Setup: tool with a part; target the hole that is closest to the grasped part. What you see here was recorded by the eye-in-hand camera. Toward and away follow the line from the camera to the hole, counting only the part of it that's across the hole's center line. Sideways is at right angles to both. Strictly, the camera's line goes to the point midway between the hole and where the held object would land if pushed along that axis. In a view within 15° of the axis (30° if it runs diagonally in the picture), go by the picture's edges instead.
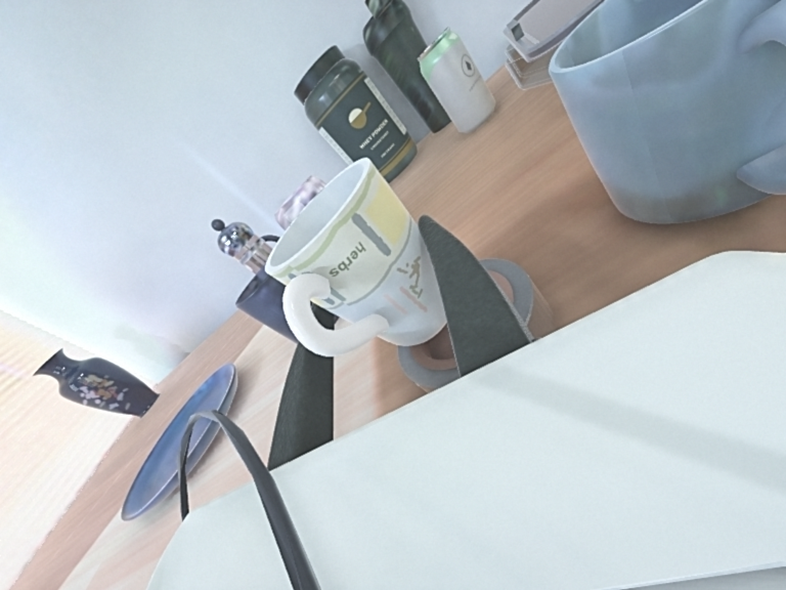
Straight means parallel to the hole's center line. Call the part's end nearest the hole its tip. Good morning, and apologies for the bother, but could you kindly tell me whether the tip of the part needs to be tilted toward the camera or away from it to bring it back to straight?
Toward
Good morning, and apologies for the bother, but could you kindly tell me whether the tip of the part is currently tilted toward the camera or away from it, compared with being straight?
Away
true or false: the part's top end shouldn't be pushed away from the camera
false
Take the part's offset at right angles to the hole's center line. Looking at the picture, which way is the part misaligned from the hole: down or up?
Down
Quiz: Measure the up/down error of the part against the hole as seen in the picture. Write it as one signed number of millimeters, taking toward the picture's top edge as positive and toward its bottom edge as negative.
-12.6 mm
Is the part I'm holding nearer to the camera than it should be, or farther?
It's farther than it should be.
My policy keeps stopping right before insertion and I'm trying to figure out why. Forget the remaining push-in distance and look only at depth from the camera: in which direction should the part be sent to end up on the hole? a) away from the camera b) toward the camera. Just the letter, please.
b
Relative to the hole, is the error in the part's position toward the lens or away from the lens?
Away from the lens
